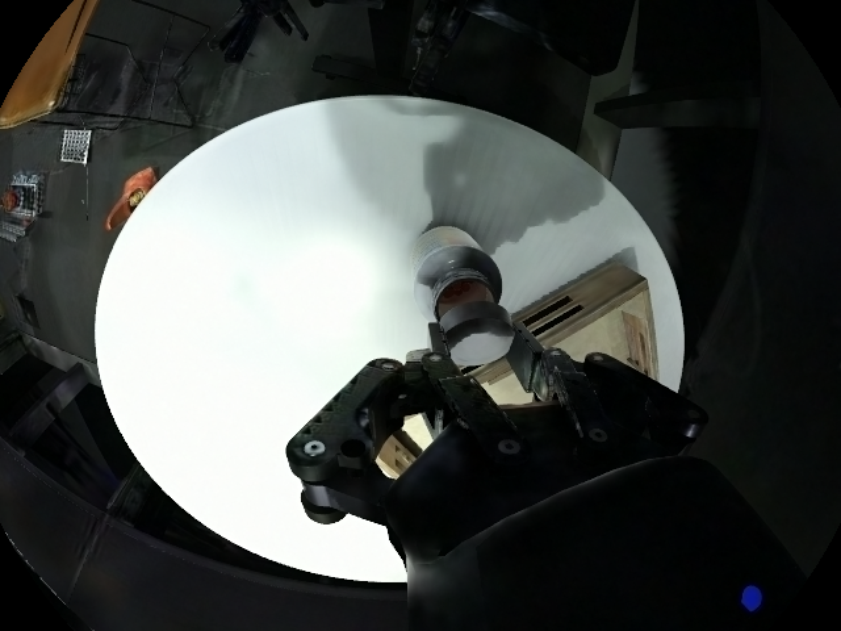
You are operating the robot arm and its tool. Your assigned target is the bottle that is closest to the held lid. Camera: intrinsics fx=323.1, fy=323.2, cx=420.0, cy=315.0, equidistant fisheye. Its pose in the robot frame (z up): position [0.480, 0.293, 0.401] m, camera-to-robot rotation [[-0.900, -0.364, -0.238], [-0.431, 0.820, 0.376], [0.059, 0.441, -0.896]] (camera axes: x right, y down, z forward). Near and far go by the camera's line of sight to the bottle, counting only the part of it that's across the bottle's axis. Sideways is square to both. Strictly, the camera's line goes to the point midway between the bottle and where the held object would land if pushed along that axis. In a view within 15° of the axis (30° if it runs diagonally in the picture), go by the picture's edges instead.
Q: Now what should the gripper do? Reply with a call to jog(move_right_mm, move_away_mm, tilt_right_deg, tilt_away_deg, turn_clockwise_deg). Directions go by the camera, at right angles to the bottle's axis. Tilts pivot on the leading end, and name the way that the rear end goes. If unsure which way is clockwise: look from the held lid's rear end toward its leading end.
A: jog(0.4, -7.8, 9, -18, 0)
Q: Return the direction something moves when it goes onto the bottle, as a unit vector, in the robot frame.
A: [0.00, 0.00, -1.00]
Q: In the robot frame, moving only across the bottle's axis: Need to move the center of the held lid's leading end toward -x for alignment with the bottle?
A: No
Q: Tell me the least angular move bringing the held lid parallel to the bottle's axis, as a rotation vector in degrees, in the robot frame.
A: [19, 8, 0]
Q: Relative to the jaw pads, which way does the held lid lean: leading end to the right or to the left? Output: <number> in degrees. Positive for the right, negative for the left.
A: 0
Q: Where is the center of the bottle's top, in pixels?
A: [466, 307]
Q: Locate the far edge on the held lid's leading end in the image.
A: [485, 347]
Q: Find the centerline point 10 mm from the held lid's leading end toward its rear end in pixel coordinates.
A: [477, 342]
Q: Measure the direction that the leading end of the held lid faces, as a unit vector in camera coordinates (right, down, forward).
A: [-0.04, -0.72, 0.69]
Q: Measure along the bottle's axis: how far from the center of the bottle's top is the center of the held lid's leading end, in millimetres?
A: 10 mm
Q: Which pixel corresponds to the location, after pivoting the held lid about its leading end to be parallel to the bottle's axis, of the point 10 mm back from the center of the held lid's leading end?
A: [478, 337]
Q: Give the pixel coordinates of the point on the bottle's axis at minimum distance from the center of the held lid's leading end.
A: [470, 315]
